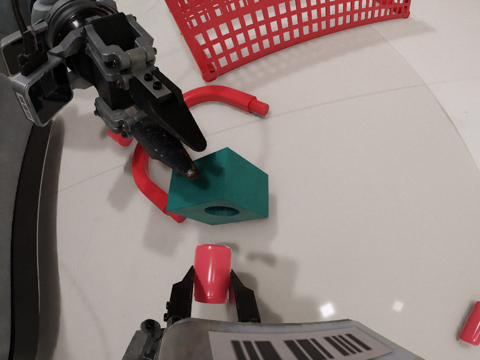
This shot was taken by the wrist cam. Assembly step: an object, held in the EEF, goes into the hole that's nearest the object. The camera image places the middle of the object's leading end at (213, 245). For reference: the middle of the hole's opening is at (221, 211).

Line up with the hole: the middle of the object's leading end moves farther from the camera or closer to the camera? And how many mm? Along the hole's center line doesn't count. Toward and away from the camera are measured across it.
Hard to tell from this view: somewhere between 4.0 mm farther and 16.0 mm farther. I'd look again from closer, or from another side.
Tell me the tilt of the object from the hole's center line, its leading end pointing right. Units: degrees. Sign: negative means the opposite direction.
0.3
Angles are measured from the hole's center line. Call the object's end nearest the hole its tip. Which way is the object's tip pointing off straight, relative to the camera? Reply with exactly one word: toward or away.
toward
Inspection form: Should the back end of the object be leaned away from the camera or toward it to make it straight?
The back end should be leaned 2.7° toward the camera.
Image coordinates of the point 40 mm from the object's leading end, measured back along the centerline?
(210, 298)
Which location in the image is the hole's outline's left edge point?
(203, 210)
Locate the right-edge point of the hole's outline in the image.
(239, 212)
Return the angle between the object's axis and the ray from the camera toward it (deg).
85.5 degrees
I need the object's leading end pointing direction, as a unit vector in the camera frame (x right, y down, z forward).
[0.05, -0.93, 0.36]
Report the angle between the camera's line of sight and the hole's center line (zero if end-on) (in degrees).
74.3 degrees
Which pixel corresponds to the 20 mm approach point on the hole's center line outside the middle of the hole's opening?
(220, 236)
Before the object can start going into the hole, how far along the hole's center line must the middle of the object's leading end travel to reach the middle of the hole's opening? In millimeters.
28.5 mm
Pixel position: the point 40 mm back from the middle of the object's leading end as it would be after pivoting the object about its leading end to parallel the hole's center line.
(210, 298)
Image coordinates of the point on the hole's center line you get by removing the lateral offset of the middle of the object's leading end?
(219, 246)
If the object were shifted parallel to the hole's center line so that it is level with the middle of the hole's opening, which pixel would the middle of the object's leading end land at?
(216, 209)
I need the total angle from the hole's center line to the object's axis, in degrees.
2.7 degrees
